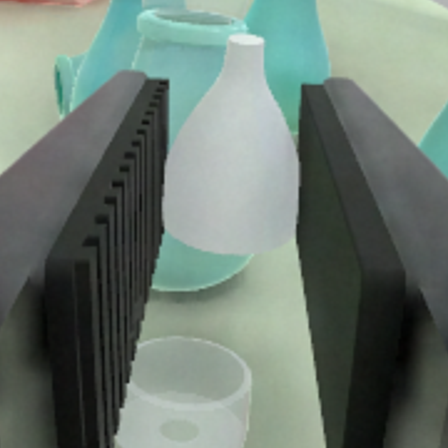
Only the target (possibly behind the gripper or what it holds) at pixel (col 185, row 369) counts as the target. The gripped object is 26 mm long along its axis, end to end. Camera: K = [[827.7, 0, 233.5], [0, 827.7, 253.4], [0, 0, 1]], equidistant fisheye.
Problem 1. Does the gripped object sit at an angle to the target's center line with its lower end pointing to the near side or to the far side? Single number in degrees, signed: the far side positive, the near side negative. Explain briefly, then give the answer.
Lower end at (228,217)
20 mm back along its center line: (242,83)
If it were straight, that would be at (246,78)
The difference has a component of 4.3 px to the near side
At about 1.69 px/mm, that's 4.3 / 1.69 = 2.5 mm
Its top leans asin(2.5 / 20) = 7° that way, so its lower end points to the far side
Answer: +7
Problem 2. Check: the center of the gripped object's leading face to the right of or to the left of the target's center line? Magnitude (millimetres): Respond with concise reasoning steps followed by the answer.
Lower end at (228,217), target at (185,369)
Gap along the axis ≈ 20.8 mm
Pushed straight on, it lands at (213,345)
Its miss has a component of 24.8 px right
Scale that way ≈ 6.82 px/mm
Offset = 24.8 / 6.82 = 3.6 mm
Answer: Right, 3.6 mm
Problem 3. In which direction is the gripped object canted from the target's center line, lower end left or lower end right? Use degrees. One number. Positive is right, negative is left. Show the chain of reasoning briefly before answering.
Lower end at (228,217)
20 mm back along its center line: (242,83)
If it were straight, that would be at (246,78)
The difference has a component of 3.2 px left
At about 7.7 px/mm, that's 3.2 / 7.7 = 0.4 mm
Its top leans asin(0.4 / 20) = 1° that way, so its lower end points right
Answer: +1
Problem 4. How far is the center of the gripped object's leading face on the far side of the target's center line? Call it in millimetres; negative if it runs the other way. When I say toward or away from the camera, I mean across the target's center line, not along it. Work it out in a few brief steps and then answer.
Lower end at (228,217), target at (185,369)
Gap along the axis ≈ 20.8 mm
Pushed straight on, it lands at (213,345)
Its miss has a component of 27.1 px to the far side
Scale that way ≈ 3.61 px/mm
Offset = 27.1 / 3.61 = 7.5 mm
Answer: +7.5
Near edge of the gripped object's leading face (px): (225,255)
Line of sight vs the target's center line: 57 deg
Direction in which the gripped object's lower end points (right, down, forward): [-0.09, 0.84, 0.53]
